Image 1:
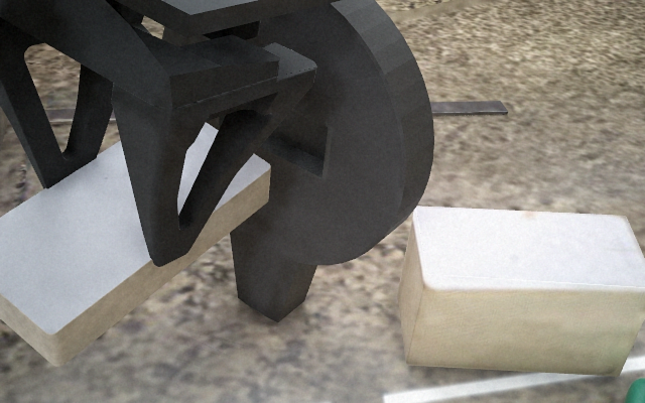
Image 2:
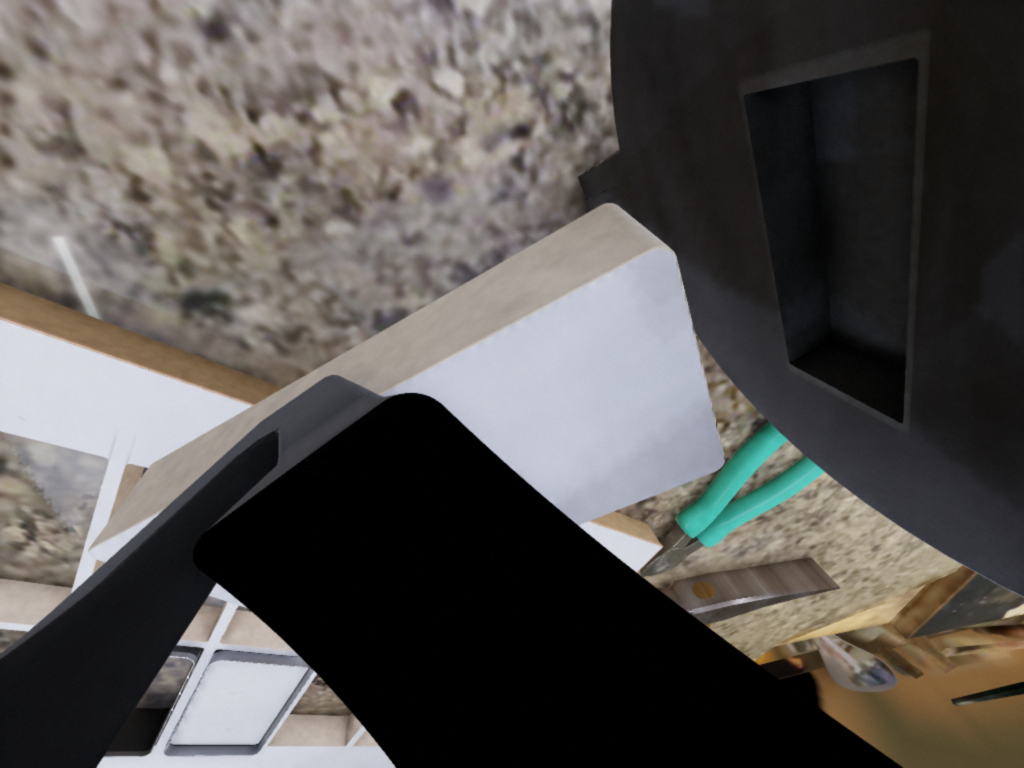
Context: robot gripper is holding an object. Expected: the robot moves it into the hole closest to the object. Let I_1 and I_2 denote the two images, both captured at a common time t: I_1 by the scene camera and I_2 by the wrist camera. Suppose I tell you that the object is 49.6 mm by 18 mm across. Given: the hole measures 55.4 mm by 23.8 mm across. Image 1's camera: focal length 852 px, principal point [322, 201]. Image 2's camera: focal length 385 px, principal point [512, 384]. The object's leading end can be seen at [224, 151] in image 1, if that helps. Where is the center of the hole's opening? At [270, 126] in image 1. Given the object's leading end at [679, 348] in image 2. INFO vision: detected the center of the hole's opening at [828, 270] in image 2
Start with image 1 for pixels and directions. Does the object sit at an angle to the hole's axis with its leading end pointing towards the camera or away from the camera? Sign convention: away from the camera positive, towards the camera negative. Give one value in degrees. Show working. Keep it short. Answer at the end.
If it were straight, the object would be seen about 51° from end-on
It's seen about 58° from end-on
Its rear end leans 58 - 51 = 7° away from the camera, so its leading end points towards the camera
Answer: -7

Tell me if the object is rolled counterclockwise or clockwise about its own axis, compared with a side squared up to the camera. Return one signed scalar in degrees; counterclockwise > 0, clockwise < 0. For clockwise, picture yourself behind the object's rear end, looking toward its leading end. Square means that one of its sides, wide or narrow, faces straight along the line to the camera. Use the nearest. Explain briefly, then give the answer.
Across its leading end, its midline runs from [178, 120] to [272, 182]
Square to the camera, that would run from [186, 98] to [261, 202]
So it's rolled about 35° counterclockwise
Answer: 35

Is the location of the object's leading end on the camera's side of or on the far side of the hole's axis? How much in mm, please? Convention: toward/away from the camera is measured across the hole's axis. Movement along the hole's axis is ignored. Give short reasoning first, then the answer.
Image 1: leading end at [224, 151], hole at [270, 126]
Image 2: leading end at [679, 348], hole at [828, 270]
Let g be the gap along the axis, d the offset away from image 1's camera, and s the offset downward in image 1
s ≈ -0.5 mm
In image 1 it looks 20.2 mm out along the axis: 0.73 g + 0.68 d = 20.2
In image 2 it looks -1.6 mm across the axis (down is positive): -1.0 d + 0.07 s = -1.6
Solving: g = 26.2 mm, d = 1.6 mm
Answer: 1.6 mm to the far side

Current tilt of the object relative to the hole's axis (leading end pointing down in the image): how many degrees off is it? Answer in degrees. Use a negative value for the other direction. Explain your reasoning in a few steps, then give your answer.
Leading end at [224, 151]
50 mm back along its center line: [126, 221]
If it were straight, that would be at [126, 206]
The difference has a component of 12.8 px down in the image
At about 2.88 px/mm, that's 12.8 / 2.88 = 4.4 mm
Its rear end leans asin(4.4 / 50) = 5° that way, so its leading end points up in the image
Answer: -5

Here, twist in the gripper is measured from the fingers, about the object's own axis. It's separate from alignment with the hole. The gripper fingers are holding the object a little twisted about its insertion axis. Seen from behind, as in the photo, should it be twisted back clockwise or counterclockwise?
Counterclockwise

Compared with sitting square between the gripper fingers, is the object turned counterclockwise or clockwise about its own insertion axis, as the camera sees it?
Clockwise

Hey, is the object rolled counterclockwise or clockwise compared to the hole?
clockwise

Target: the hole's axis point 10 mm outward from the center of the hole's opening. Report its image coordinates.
[254, 135]

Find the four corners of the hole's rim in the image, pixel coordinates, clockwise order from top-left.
[220, 76], [328, 127], [321, 178], [218, 125]

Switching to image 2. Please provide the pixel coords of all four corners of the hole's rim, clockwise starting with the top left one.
[743, 95], [918, 56], [903, 424], [789, 363]

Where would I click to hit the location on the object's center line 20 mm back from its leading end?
[570, 399]

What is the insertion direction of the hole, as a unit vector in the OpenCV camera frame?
[0.84, -0.53, -0.10]

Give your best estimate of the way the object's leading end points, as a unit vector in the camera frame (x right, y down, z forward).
[0.88, -0.43, -0.21]

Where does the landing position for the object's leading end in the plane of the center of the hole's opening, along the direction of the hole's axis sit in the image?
[823, 261]

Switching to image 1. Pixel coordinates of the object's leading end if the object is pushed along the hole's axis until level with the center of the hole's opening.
[267, 126]
